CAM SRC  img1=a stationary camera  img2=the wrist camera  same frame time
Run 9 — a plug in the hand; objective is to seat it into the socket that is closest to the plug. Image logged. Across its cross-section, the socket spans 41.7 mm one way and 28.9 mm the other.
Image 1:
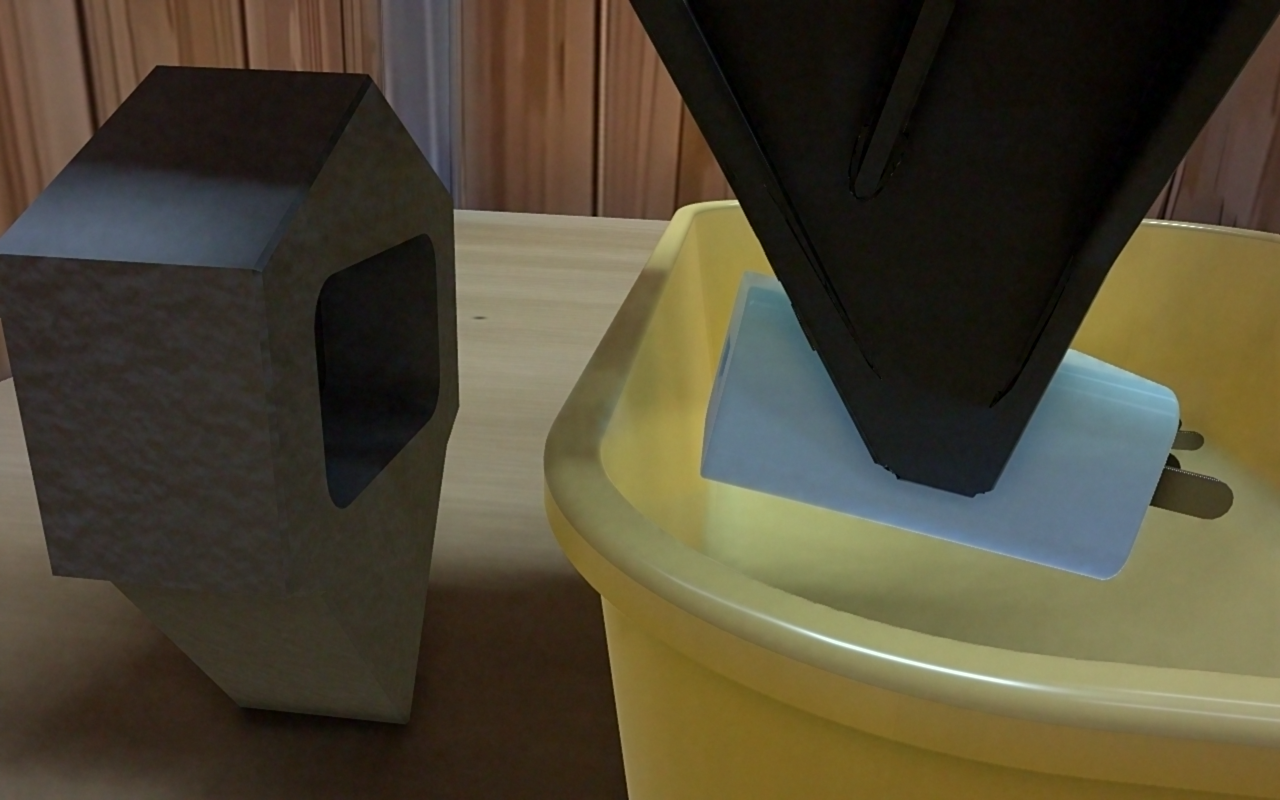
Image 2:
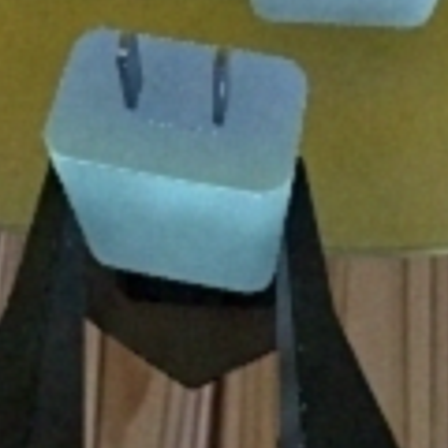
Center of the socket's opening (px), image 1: (388,358)
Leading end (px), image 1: (723,363)
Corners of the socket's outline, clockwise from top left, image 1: (310,284), (434,227), (441,407), (330,525)
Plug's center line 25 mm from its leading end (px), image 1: (913,410)
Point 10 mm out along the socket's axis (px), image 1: (461,363)
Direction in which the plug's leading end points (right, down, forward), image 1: [-0.97, -0.24, 0.04]
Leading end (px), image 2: (188,225)
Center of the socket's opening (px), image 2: (200,248)
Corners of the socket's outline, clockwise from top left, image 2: (123,187), (286,197), (281,310), (112,298)
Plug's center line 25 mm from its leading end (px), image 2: (183,172)
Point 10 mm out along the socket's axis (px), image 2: (198,242)
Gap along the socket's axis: 44.7 mm
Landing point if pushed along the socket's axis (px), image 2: (200,258)
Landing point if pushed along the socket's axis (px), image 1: (387,340)

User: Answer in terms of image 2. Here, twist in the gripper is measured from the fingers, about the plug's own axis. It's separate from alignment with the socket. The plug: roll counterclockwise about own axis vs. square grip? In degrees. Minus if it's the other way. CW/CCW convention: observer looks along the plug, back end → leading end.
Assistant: -10

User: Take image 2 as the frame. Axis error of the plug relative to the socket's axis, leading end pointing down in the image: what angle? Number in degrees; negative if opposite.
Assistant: 10

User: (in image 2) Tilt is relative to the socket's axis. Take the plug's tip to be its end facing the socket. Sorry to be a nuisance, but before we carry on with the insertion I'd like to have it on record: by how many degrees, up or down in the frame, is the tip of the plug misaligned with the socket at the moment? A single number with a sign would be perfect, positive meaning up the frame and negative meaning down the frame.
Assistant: -10°

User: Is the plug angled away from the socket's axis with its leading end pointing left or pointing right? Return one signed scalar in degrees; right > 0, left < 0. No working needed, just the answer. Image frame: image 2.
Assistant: -1

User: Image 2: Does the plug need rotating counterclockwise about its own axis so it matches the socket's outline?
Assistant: Yes

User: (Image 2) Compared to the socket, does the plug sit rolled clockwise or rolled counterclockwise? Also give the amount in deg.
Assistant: 7° clockwise

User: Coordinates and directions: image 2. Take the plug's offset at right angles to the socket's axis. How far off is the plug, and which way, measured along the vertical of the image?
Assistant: 2.5 mm toward the bottom
